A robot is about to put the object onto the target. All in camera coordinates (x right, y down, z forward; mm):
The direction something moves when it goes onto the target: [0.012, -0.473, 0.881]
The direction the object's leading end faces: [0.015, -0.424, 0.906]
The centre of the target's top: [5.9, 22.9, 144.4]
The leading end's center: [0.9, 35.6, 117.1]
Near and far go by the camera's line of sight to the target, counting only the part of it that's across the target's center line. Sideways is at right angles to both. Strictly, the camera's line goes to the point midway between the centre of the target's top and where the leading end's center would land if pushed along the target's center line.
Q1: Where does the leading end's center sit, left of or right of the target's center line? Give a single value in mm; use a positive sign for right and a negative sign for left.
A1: -4.6
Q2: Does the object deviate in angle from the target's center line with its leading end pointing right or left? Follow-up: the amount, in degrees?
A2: 0°
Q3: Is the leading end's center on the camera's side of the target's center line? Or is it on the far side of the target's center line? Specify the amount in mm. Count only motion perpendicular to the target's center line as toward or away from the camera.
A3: Camera's side, 1.8 mm
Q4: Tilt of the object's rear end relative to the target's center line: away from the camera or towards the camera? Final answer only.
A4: Towards
